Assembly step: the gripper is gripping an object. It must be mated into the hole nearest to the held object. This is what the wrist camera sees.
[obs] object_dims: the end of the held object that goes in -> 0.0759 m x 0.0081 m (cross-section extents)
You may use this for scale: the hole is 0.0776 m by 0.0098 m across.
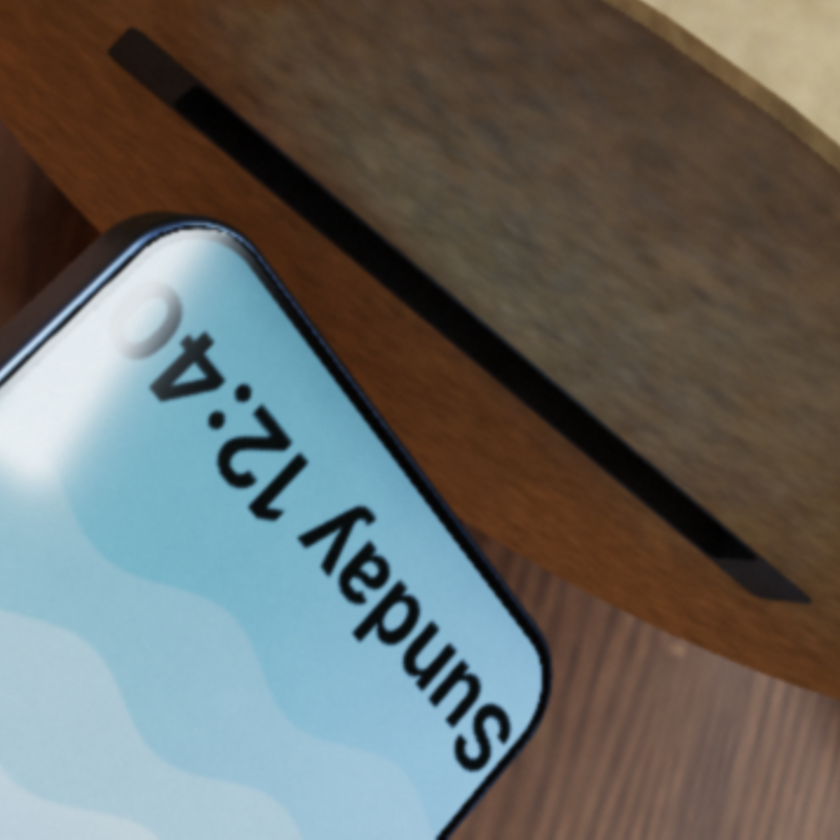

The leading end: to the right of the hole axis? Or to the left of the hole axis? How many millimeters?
0.9 mm left
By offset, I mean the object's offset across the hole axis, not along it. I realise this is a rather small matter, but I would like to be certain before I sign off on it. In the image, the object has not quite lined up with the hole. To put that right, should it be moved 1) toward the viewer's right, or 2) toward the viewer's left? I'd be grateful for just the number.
1
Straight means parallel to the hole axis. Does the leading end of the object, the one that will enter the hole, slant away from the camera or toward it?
away
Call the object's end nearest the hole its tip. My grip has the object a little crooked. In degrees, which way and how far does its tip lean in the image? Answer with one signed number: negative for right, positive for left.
-8°
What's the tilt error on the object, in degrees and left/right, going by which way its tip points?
8° right
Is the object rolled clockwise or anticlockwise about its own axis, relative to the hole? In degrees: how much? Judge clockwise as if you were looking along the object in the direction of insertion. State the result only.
17° clockwise
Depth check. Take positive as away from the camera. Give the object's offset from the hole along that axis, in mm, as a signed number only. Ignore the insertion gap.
+7.7
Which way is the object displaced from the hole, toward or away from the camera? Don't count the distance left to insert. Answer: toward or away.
away
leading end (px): (393, 447)
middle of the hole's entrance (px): (477, 341)
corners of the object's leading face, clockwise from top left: (195, 205), (234, 210), (564, 656), (520, 638)
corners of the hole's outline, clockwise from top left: (170, 104), (197, 83), (761, 560), (712, 557)
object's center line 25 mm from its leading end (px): (232, 620)
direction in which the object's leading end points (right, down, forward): [0.65, -0.69, 0.32]
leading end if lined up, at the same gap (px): (411, 437)
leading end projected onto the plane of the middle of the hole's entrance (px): (456, 354)
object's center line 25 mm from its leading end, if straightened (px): (258, 643)
